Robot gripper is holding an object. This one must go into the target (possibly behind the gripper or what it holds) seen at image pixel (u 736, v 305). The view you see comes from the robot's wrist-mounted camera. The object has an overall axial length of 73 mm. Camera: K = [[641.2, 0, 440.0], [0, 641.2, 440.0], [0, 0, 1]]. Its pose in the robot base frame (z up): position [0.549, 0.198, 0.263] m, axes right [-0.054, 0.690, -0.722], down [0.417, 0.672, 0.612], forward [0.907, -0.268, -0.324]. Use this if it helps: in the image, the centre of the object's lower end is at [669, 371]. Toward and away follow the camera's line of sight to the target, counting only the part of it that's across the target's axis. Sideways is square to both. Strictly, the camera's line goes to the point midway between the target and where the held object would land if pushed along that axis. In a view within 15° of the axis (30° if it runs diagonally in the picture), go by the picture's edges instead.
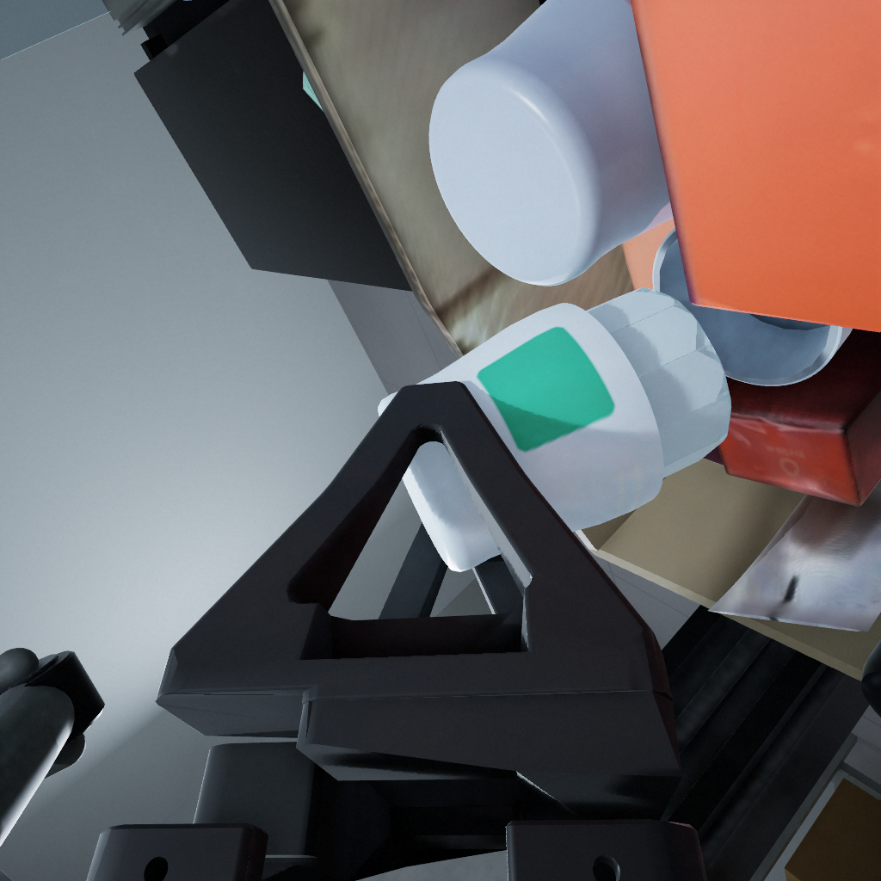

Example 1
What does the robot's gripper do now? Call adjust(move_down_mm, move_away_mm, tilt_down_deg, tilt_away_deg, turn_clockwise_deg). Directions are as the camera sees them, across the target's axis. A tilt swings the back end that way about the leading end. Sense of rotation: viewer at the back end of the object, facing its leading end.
adjust(-0.3, -2.9, 18, -8, 0)
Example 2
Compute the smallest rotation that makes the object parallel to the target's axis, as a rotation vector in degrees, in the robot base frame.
[-18, -5, 0]
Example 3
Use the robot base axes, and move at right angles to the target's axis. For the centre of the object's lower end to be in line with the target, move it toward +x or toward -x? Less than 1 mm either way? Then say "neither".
-x
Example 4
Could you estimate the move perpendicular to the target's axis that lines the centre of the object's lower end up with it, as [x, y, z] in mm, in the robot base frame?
[-2.9, 0.0, 0.0]
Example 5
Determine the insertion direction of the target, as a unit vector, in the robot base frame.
[0.00, 0.00, -1.00]
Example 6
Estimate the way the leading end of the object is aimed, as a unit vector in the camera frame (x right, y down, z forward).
[0.90, -0.41, 0.14]
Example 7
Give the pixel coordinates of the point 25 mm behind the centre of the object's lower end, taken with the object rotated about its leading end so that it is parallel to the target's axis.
[607, 430]
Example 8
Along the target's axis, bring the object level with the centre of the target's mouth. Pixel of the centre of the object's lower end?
[731, 312]
